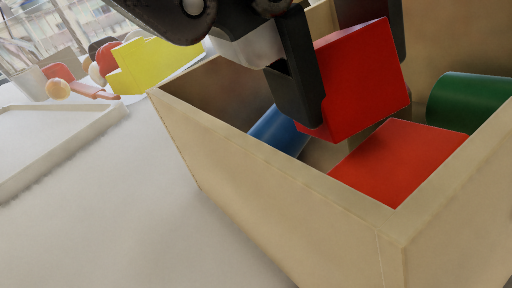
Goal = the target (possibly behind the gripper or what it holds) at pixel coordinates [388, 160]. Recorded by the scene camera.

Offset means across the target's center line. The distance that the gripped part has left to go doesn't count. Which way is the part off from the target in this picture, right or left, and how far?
Left, 11.0 mm
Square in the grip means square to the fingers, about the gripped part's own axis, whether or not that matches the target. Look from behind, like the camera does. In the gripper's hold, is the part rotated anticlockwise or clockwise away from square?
It's rotated clockwise by 6 degrees.
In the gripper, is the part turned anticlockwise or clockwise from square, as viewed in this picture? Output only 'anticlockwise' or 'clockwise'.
clockwise
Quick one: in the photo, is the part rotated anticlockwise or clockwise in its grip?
It's rotated clockwise in its grip.
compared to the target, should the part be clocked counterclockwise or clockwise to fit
counterclockwise
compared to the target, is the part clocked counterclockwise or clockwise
clockwise
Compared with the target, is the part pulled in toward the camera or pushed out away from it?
Pushed out
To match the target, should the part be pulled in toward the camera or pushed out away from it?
Pulled in
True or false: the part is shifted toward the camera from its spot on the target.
False
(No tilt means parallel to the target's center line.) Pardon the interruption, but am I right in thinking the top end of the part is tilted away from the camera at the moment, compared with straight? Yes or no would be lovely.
Yes
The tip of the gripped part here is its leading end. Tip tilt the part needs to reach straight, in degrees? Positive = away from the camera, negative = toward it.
+12°
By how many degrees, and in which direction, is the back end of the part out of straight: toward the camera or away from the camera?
12°, away from the camera
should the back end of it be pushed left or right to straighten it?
right
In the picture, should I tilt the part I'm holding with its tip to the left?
Yes
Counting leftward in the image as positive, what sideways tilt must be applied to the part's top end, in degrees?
-9°
